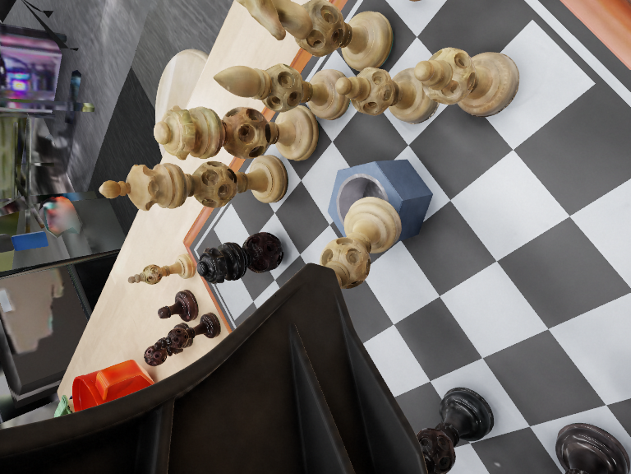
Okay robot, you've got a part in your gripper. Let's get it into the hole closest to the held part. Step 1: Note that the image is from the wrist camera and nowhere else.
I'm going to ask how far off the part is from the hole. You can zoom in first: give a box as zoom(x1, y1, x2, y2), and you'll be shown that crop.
zoom(240, 70, 500, 330)
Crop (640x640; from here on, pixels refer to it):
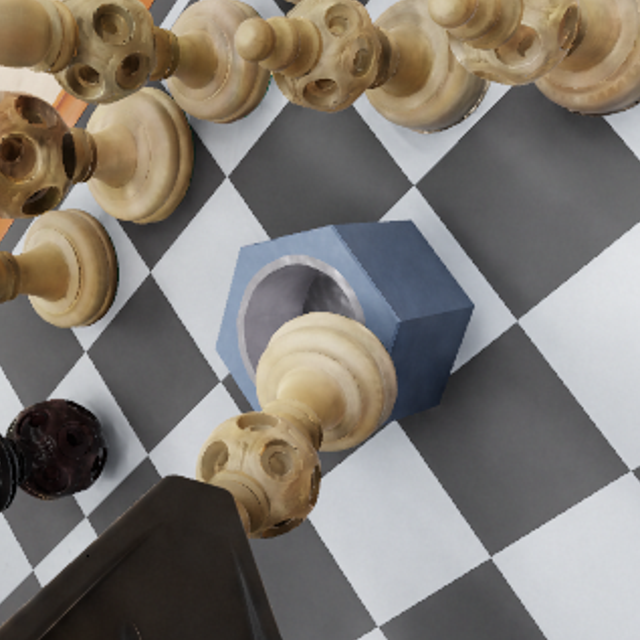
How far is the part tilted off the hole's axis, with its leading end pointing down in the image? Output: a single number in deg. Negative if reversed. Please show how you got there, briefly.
Leading end at [330, 376]
50 mm back along its center line: [236, 496]
If it were straight, that would be at [164, 420]
The difference has a component of 87.9 px down in the image
At about 5.97 px/mm, that's 87.9 / 5.97 = 14.7 mm
Its back end leans asin(14.7 / 50) = 17° that way, so its leading end points up in the image
Answer: -17
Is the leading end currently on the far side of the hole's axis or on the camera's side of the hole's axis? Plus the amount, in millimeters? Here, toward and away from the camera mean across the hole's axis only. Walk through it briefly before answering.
Leading end at [330, 376], hole at [298, 336]
Gap along the axis ≈ 6.7 mm
Pushed straight in, it lands at [348, 371]
Its miss has a component of 40.2 px towards the camera
Scale that way ≈ 3.84 px/mm
Offset = 40.2 / 3.84 = 10.5 mm
Answer: 10.5 mm to the camera's side
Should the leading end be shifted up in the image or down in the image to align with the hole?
Up
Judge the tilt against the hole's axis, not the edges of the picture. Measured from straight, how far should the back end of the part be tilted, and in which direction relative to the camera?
11°, away from the camera
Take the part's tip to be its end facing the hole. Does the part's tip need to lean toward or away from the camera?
It needs to lean toward the camera.
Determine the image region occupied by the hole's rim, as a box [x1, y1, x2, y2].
[243, 264, 359, 406]
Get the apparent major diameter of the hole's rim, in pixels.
144
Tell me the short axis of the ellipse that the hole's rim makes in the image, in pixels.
114
